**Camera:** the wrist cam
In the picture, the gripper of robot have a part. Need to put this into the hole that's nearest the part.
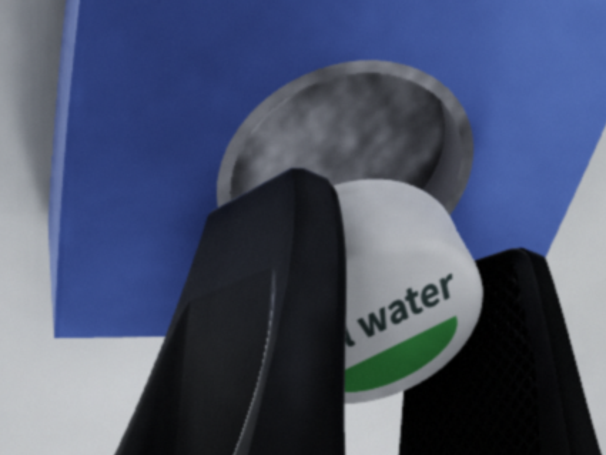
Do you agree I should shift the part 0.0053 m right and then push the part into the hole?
Yes. It's already straight, so go ahead.
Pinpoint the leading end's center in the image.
(351, 270)
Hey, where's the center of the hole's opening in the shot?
(349, 179)
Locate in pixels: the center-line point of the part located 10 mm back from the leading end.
(373, 318)
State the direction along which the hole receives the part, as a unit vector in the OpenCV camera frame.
[-0.29, -0.65, 0.70]
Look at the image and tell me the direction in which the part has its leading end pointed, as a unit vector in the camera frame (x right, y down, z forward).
[-0.29, -0.65, 0.70]
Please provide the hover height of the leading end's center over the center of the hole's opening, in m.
0.0167
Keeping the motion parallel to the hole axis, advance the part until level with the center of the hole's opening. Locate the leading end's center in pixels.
(321, 200)
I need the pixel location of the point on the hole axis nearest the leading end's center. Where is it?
(382, 247)
